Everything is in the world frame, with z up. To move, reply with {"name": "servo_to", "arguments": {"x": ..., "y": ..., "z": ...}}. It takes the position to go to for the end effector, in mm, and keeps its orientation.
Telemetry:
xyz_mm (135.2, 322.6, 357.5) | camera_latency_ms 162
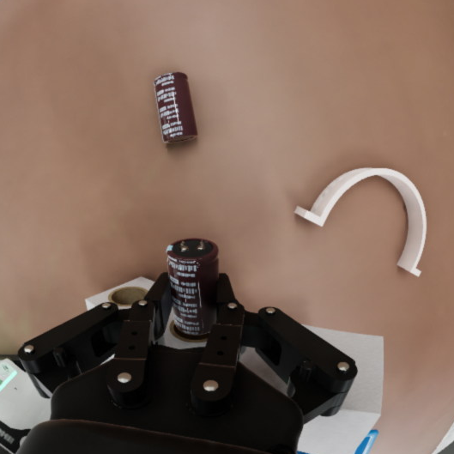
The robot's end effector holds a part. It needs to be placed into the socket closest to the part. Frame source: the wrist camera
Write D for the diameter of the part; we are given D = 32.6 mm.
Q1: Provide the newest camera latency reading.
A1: 162 ms

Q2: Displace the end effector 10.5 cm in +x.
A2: {"name": "servo_to", "arguments": {"x": 240.2, "y": 322.6, "z": 357.5}}
